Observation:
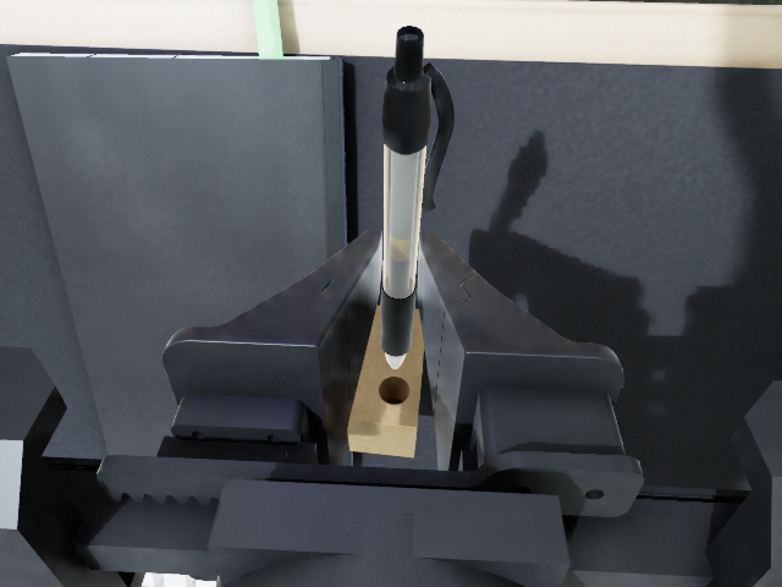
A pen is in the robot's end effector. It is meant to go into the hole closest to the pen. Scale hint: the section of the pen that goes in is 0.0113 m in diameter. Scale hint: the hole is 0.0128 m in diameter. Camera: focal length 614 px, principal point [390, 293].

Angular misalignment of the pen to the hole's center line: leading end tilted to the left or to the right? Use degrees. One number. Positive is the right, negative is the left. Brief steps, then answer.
Leading end at [394, 365]
50 mm back along its center line: [398, 294]
If it were straight, that would be at [397, 288]
The difference has a component of 1.3 px to the right
At about 3.12 px/mm, that's 1.3 / 3.12 = 0.4 mm
Its back end leans asin(0.4 / 50) = 0° that way
Final answer: 0
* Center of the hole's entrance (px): [394, 390]
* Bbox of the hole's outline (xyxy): [378, 376, 409, 404]
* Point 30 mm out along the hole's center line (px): [395, 353]
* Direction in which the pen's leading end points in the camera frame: [-0.02, 0.55, 0.84]
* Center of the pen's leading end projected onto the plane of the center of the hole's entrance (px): [394, 390]
